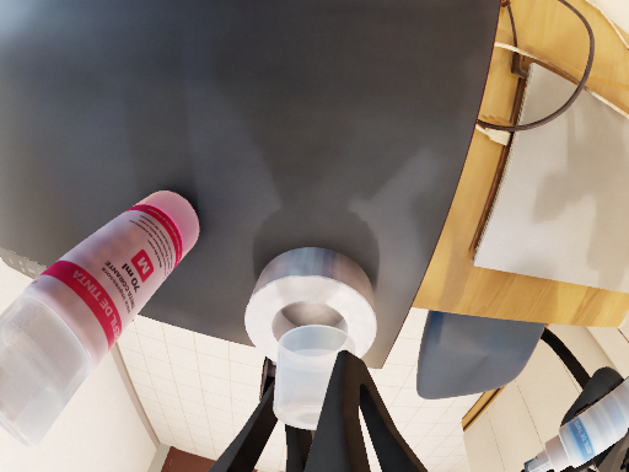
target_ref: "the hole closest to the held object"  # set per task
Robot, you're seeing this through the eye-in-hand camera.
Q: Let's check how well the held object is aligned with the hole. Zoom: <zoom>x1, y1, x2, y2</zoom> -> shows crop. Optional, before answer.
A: <zoom>230, 250, 420, 440</zoom>
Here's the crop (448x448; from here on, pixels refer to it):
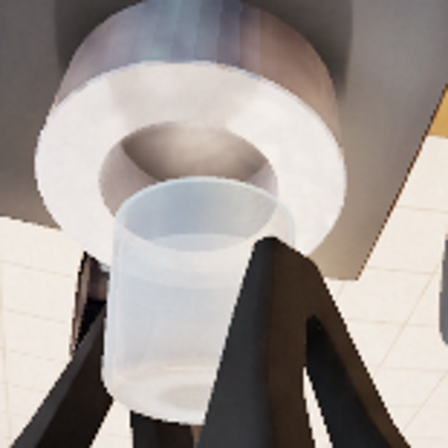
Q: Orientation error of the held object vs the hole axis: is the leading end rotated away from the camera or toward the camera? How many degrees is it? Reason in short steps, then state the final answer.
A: If it were straight, the held object would be seen about 46° from end-on
It's seen about 56° from end-on
Its back end leans 56 - 46 = 10° away from the camera, so its leading end points toward the camera
Answer: 10° toward
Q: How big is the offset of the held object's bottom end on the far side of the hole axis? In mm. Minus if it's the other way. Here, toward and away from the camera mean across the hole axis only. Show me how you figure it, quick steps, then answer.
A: Leading end at (204, 230), hole at (188, 191)
Gap along the axis ≈ 14.6 mm
Pushed straight in, it lands at (209, 181)
Its miss has a component of 12.8 px toward the camera
Scale that way ≈ 3.41 px/mm
Offset = 12.8 / 3.41 = 3.8 mm
Answer: -3.8
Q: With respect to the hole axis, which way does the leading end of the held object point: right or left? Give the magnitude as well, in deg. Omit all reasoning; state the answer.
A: 4° left
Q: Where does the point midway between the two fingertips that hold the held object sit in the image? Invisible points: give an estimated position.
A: (207, 281)
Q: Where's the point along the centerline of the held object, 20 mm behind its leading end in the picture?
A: (202, 321)
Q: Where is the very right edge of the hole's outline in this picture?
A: (278, 201)
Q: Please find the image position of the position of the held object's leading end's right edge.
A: (294, 234)
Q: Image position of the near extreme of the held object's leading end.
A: (213, 176)
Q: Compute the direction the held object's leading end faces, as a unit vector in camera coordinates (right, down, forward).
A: [0.03, -0.58, 0.81]
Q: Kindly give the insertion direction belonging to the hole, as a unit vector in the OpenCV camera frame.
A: [0.08, -0.43, 0.90]
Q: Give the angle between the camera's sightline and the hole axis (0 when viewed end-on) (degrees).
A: 44
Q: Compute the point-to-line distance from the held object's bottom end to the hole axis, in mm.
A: 5.7
